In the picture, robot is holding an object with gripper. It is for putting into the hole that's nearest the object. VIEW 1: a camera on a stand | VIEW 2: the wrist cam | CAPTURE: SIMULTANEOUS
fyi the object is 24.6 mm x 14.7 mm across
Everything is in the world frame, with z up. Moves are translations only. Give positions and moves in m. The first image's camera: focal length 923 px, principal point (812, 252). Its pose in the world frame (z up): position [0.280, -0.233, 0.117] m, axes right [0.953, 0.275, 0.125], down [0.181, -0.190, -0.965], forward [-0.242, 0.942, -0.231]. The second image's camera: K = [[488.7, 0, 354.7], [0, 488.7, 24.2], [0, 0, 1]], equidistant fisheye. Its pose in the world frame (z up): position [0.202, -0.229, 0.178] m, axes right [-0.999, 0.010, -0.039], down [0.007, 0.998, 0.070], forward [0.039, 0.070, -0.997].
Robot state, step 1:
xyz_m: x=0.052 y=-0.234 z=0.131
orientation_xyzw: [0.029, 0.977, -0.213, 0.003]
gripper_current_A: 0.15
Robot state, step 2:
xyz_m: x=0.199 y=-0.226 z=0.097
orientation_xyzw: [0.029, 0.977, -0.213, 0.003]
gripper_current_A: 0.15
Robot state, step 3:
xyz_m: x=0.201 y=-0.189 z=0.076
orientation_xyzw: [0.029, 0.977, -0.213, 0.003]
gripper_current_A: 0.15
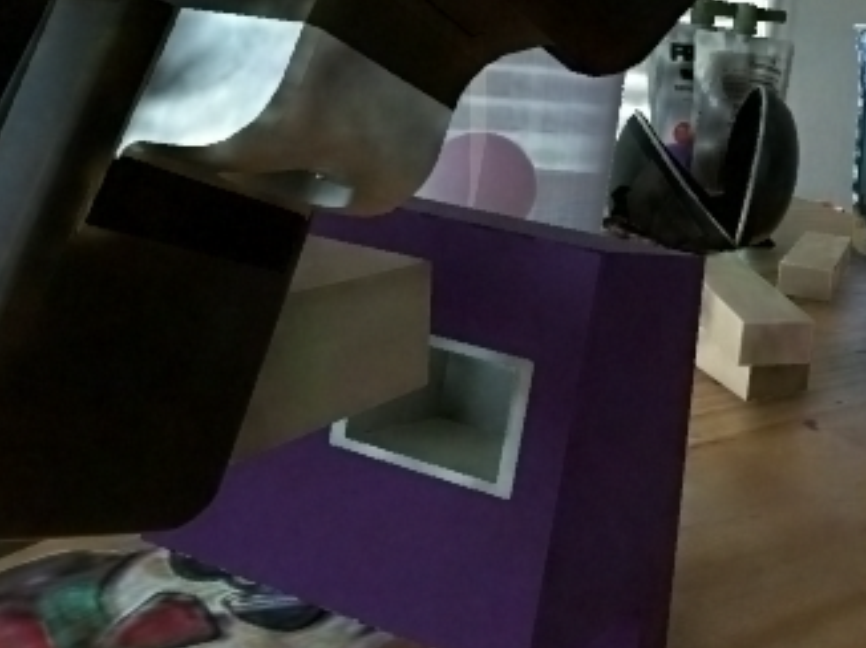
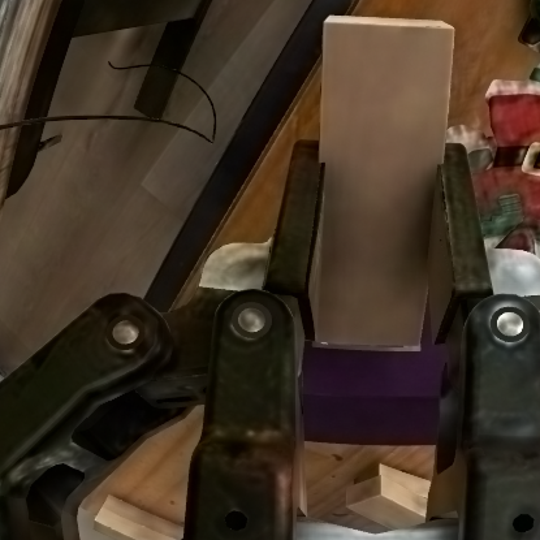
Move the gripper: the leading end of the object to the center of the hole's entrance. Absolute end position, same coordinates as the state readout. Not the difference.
x=0.201 y=-0.174 z=0.058
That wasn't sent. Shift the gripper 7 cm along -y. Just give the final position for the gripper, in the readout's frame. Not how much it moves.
x=0.201 y=-0.259 z=0.076
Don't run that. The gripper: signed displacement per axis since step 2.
x=0.002 y=0.037 z=-0.021
